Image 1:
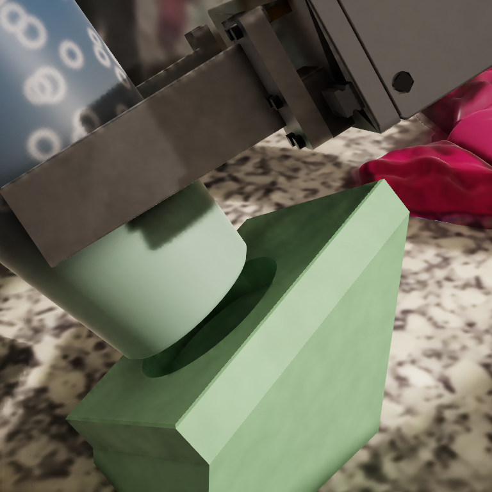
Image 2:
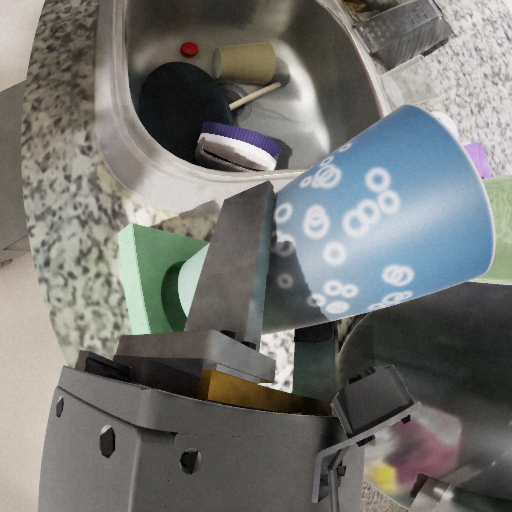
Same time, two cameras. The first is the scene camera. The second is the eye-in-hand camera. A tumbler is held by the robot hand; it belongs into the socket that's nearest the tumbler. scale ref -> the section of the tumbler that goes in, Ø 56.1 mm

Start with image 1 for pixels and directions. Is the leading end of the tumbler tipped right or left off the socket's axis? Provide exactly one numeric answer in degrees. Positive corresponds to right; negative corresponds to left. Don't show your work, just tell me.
+2.6
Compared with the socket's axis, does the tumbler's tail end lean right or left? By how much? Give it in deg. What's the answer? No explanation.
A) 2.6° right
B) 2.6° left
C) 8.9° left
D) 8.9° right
B
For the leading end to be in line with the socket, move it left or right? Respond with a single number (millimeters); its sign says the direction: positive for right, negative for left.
+2
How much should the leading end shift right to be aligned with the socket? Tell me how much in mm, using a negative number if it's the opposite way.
+2
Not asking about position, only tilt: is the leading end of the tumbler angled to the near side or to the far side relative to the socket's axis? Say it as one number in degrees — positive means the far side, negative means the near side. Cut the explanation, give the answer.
+0.4
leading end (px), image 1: (188, 301)
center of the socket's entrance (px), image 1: (208, 315)
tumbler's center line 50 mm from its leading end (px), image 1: (82, 192)
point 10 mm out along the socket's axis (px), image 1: (189, 293)
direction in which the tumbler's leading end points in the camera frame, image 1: [0.65, 0.71, 0.28]
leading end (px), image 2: (208, 299)
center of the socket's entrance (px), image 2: (196, 304)
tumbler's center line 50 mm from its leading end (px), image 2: (279, 267)
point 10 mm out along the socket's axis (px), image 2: (208, 299)
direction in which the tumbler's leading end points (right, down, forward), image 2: [-0.83, 0.41, 0.38]
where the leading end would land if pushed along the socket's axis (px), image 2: (200, 302)
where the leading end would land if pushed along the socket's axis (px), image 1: (202, 317)
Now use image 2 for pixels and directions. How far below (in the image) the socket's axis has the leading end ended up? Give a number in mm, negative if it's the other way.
0
